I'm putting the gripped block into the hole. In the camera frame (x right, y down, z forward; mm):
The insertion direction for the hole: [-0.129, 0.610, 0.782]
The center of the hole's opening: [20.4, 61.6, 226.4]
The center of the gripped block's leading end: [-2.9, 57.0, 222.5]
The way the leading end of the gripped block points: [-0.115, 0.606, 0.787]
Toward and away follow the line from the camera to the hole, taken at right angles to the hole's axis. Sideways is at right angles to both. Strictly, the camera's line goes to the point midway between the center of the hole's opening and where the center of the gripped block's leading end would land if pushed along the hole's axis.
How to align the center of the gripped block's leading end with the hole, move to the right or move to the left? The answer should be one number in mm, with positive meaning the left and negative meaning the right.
-22.6
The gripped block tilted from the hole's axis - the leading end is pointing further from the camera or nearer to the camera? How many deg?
further, 1°
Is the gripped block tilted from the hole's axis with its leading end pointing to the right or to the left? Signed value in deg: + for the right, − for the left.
1
